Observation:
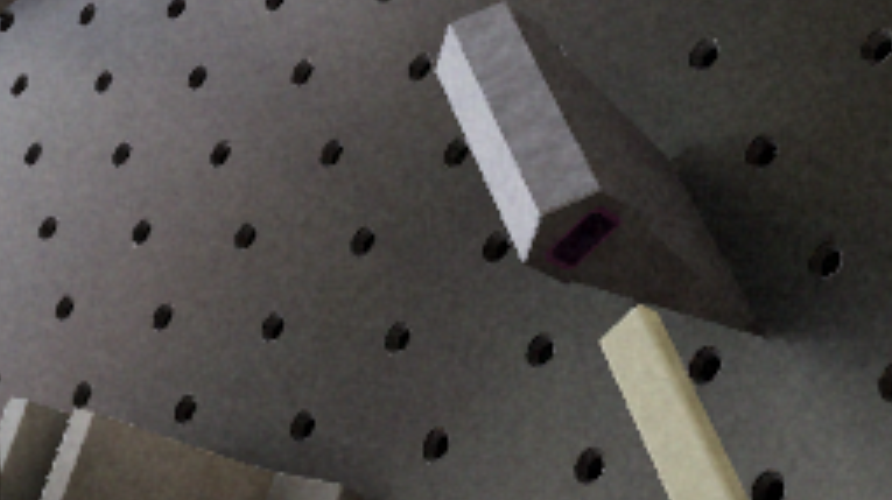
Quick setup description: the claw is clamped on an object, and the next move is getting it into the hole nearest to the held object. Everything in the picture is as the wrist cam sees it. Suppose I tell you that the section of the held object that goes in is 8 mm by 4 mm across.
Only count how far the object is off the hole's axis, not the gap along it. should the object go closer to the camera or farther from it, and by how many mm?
farther from the camera, 5.2 mm
